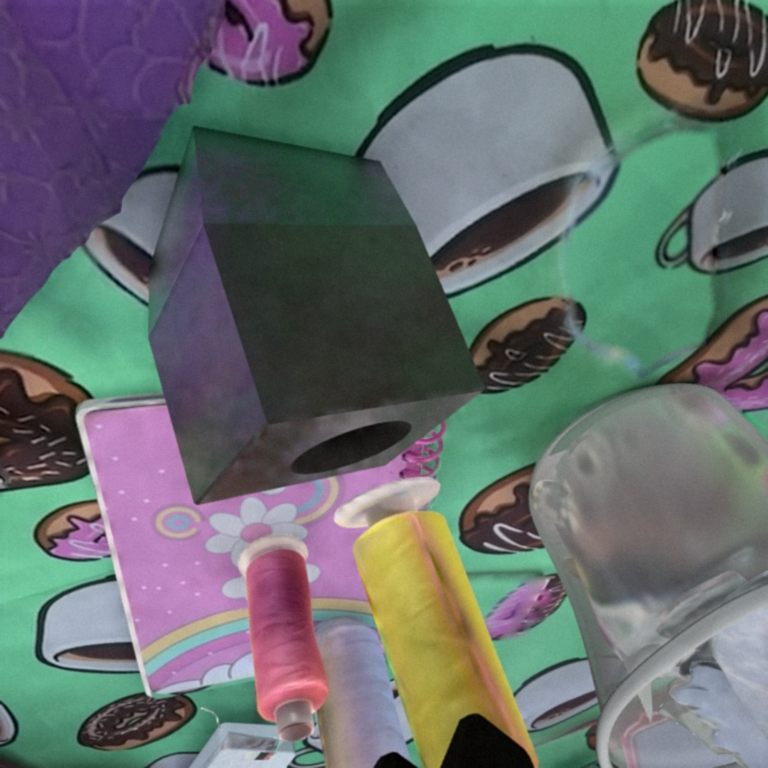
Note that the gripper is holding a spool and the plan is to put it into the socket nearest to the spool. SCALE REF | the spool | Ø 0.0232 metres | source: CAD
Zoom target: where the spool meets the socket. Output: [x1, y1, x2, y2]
[130, 338, 560, 768]
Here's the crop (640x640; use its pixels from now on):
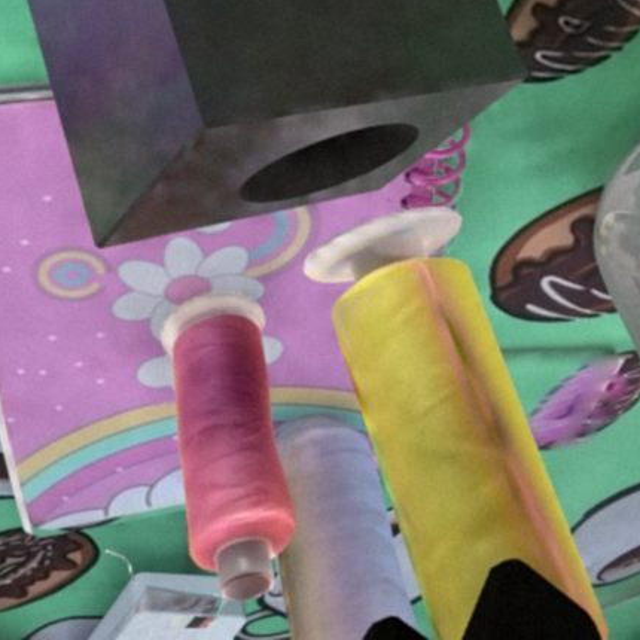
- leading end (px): x=381, y=241
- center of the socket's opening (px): x=329, y=164
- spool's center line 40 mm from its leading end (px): x=486, y=536
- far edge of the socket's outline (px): x=338, y=185
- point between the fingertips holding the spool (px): x=480, y=613
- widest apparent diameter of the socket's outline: 192 px
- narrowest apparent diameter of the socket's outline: 48 px
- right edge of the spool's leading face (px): x=460, y=212
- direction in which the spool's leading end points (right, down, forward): [-0.32, -0.84, 0.43]
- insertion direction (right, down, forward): [-0.34, -0.89, 0.31]
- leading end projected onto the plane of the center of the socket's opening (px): x=351, y=157
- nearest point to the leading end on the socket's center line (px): x=359, y=248
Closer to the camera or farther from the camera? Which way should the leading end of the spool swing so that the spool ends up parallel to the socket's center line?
closer
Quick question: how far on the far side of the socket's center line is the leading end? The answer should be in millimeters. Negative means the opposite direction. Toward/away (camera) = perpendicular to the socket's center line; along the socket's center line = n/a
0.3
